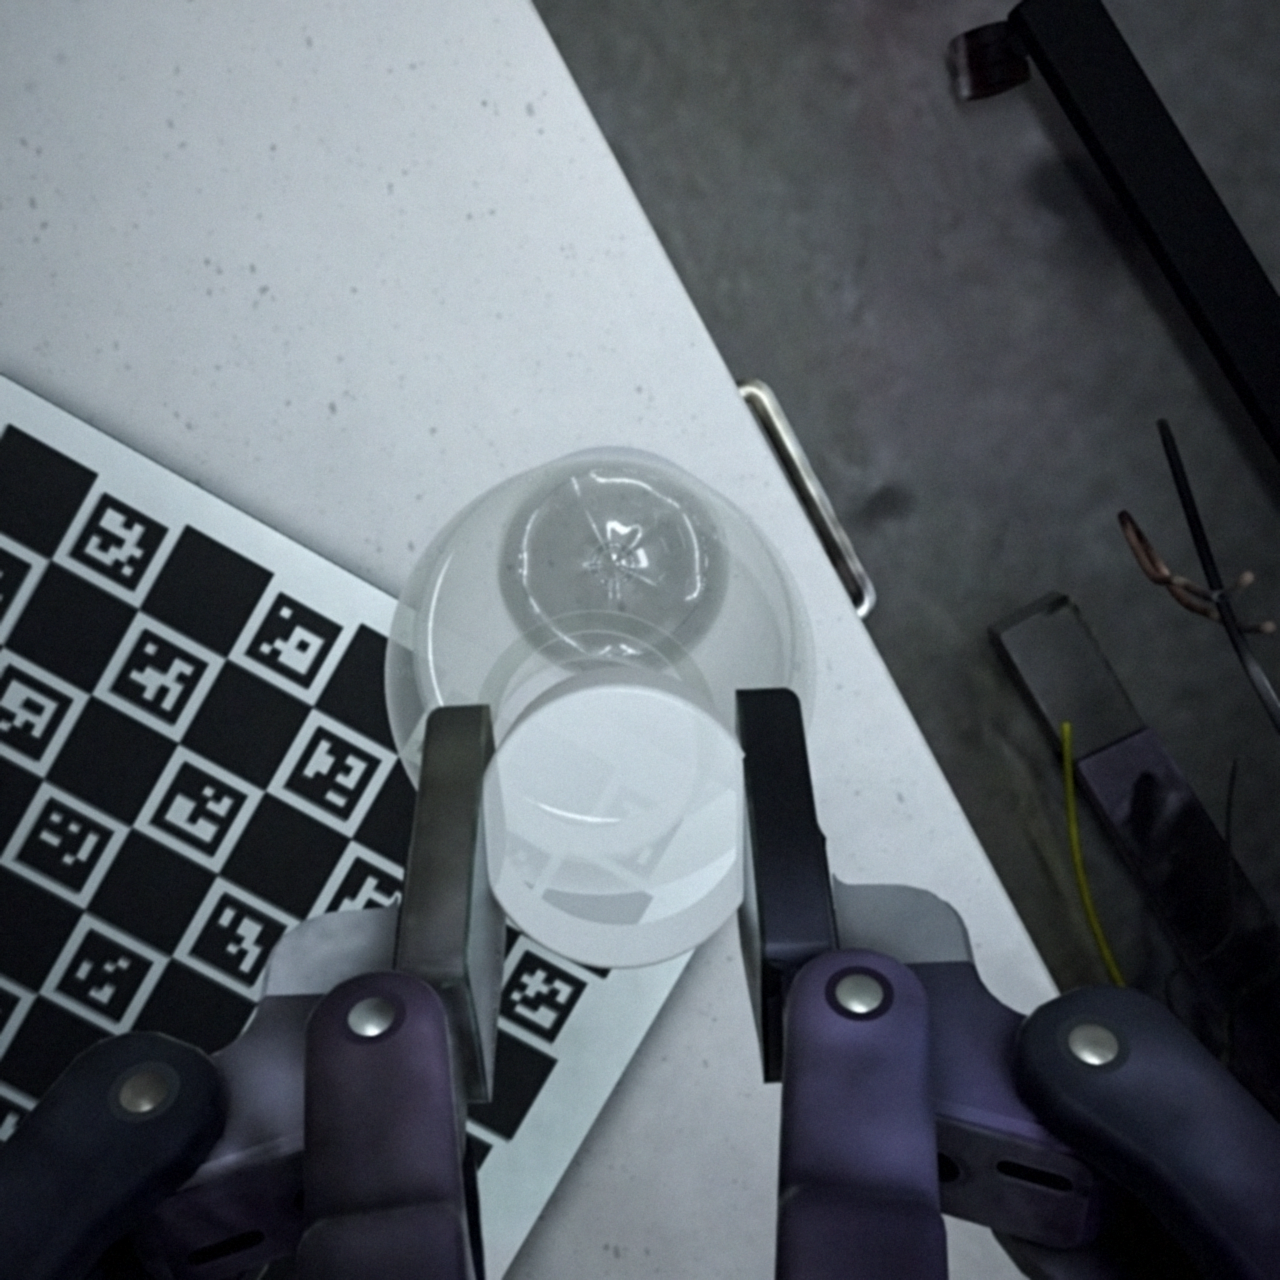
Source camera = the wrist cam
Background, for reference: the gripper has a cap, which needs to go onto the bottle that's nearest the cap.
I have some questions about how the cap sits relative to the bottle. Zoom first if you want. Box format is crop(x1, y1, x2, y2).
crop(340, 490, 900, 1050)
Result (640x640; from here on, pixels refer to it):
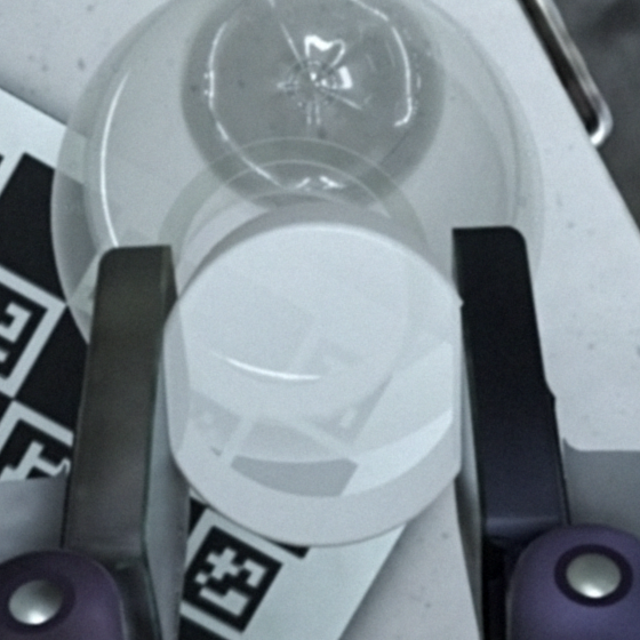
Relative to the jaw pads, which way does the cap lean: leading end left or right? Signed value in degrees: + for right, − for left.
0
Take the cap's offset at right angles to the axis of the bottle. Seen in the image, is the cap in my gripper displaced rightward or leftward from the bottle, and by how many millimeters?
Rightward, 3.5 mm
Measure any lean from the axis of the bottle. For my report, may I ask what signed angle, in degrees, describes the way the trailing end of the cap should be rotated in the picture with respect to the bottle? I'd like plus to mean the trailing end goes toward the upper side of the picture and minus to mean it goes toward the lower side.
-3°
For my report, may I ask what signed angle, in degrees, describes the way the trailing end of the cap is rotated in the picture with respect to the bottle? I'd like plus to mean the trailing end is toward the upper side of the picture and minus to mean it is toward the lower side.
+3°
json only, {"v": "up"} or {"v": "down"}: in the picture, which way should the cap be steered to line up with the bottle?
{"v": "up"}
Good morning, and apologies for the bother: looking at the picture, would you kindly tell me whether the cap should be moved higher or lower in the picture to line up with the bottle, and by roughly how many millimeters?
Higher, by 0.6 mm
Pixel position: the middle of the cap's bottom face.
(321, 350)
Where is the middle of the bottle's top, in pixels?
(291, 279)
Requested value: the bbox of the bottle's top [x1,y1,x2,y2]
[151, 139, 432, 416]
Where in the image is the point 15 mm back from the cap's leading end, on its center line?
(319, 380)
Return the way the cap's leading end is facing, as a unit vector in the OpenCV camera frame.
[0.00, -0.08, 1.00]
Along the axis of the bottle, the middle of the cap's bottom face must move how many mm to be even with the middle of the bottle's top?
Can't tell exactly from nearly end-on: probably 24 to 45 mm. A look from the side would settle it.
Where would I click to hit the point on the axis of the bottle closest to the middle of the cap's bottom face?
(285, 344)
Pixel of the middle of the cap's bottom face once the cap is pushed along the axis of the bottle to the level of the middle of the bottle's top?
(322, 284)
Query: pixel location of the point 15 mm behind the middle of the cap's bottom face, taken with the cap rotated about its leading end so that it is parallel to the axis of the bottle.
(320, 389)
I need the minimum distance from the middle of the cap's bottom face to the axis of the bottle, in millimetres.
3.6 mm
